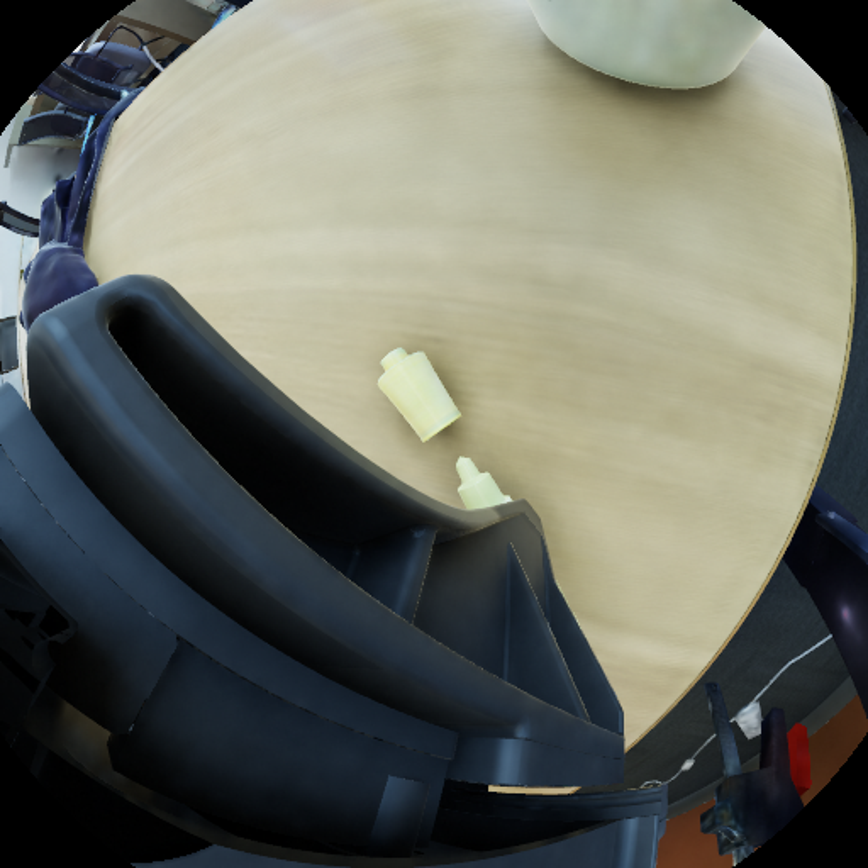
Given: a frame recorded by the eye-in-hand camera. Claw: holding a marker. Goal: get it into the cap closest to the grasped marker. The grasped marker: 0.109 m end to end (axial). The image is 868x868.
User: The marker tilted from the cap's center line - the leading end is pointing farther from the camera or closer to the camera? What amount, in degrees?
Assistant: farther, 1 degree

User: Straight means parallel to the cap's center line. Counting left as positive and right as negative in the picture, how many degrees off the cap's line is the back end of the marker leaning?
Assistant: 5°

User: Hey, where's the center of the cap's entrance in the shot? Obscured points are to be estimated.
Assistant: (442, 429)

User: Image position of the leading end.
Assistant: (459, 456)

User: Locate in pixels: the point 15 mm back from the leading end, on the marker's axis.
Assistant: (482, 497)

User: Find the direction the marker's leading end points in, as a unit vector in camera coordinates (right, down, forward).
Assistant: [-0.49, -0.87, 0.03]

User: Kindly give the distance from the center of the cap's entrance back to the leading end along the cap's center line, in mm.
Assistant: 10.4 mm

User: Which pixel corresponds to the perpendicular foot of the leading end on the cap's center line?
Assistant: (460, 454)

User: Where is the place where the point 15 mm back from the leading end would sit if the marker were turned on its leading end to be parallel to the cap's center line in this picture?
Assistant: (485, 494)

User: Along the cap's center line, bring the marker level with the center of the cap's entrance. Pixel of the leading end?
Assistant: (440, 430)
